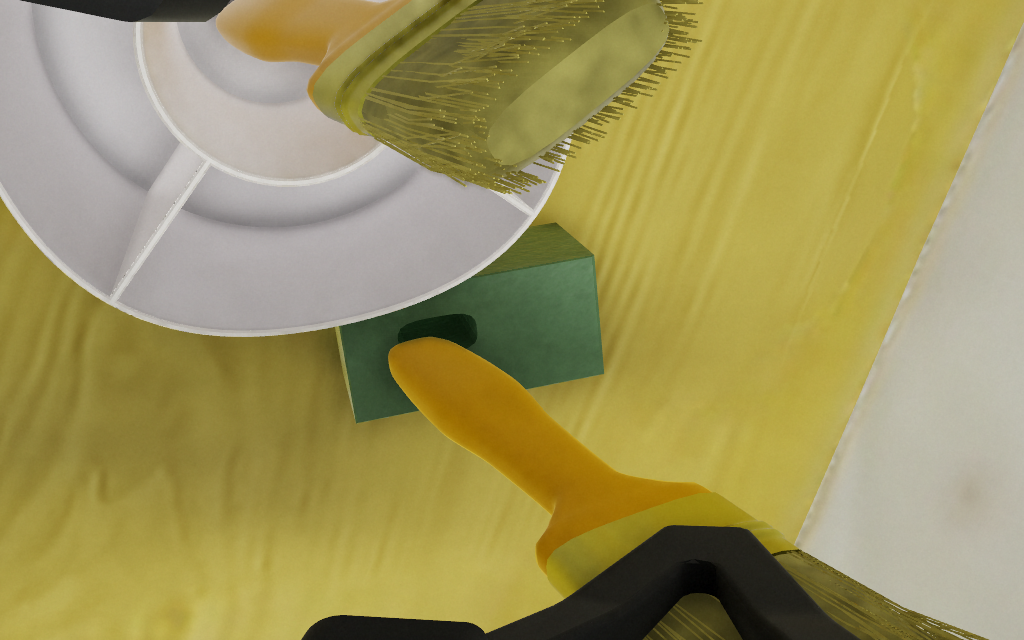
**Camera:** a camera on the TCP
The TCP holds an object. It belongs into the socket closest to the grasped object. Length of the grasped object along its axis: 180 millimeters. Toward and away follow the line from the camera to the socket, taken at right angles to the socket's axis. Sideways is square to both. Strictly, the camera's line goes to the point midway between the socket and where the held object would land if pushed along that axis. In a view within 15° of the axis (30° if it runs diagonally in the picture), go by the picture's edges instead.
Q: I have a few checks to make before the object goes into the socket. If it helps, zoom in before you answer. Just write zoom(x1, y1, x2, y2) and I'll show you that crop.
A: zoom(270, 240, 580, 550)
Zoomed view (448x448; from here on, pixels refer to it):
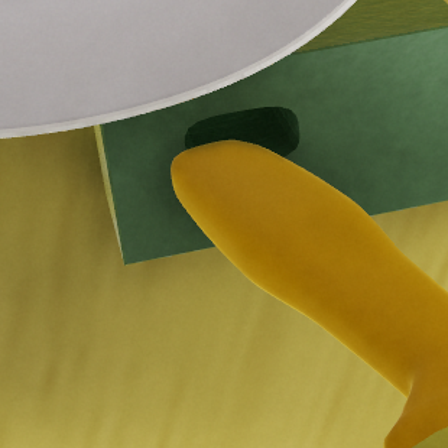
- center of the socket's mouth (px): (242, 138)
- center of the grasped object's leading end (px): (202, 157)
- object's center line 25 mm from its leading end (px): (252, 199)
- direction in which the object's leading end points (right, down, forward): [-0.43, -0.27, 0.86]
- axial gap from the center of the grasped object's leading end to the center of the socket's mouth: 7.3 mm
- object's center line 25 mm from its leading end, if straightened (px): (224, 206)
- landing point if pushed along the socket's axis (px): (196, 144)

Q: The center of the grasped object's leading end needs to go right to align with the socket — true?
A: yes

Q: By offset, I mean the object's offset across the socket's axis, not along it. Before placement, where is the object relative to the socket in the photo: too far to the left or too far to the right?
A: It's too far to the left.

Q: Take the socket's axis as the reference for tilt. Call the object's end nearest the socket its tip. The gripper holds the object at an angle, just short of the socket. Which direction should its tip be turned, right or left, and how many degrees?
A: Right, 12 degrees

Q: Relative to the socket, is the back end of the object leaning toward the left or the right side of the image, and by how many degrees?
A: Toward the right side, 12 degrees
